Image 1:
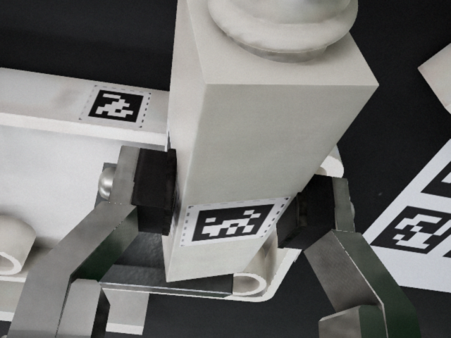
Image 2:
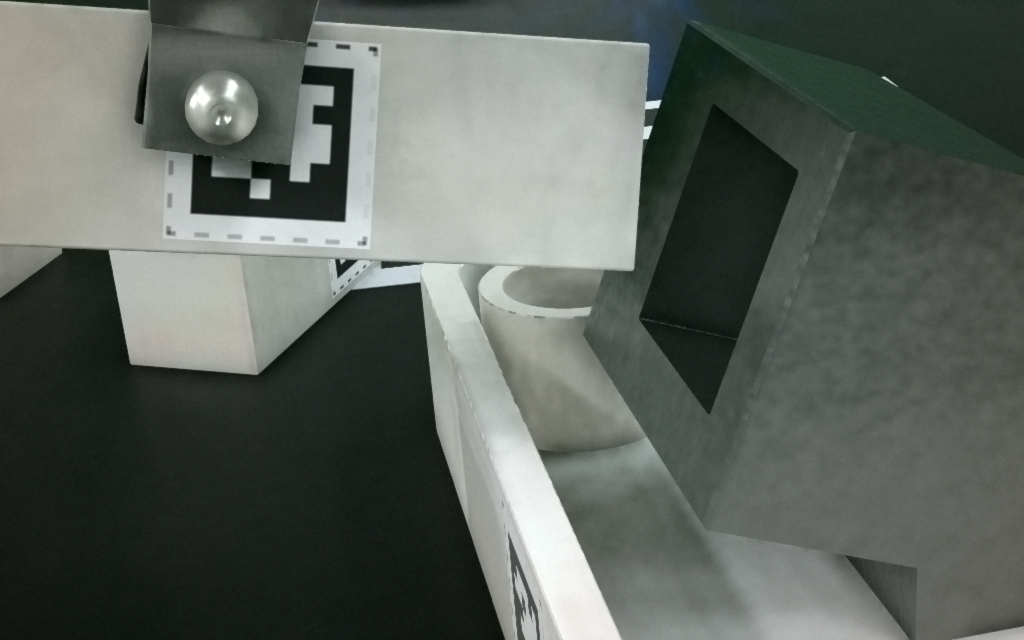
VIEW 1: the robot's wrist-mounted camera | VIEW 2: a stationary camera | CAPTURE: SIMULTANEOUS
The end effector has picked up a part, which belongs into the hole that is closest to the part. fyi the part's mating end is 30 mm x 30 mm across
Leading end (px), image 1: (200, 240)
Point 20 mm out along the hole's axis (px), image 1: (147, 215)
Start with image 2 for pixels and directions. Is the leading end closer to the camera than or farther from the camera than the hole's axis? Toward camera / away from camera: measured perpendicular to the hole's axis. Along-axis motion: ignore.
Farther
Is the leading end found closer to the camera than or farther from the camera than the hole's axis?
Farther
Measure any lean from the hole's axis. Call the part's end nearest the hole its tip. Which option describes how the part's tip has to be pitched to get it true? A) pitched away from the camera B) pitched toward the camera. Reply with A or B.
A
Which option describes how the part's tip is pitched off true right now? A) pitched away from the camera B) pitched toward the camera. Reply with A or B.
B
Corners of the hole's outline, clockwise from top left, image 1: (119, 187), (193, 195), (185, 270), (104, 263)
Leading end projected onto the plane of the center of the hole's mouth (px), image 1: (198, 244)
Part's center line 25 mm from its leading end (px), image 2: (440, 144)
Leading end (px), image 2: (616, 153)
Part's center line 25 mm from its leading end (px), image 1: (209, 212)
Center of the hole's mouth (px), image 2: (711, 252)
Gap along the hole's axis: 10 mm
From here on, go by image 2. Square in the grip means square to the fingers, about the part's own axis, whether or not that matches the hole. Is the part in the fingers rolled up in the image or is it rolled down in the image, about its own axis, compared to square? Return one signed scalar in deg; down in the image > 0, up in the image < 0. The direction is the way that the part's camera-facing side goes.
-13
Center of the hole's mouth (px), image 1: (150, 227)
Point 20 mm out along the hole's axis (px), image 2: (570, 219)
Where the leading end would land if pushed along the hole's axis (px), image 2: (677, 168)
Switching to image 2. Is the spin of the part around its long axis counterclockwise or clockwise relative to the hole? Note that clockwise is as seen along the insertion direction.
Counterclockwise
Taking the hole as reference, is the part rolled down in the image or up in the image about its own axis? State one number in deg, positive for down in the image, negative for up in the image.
-13
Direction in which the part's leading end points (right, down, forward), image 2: [0.98, 0.03, 0.17]
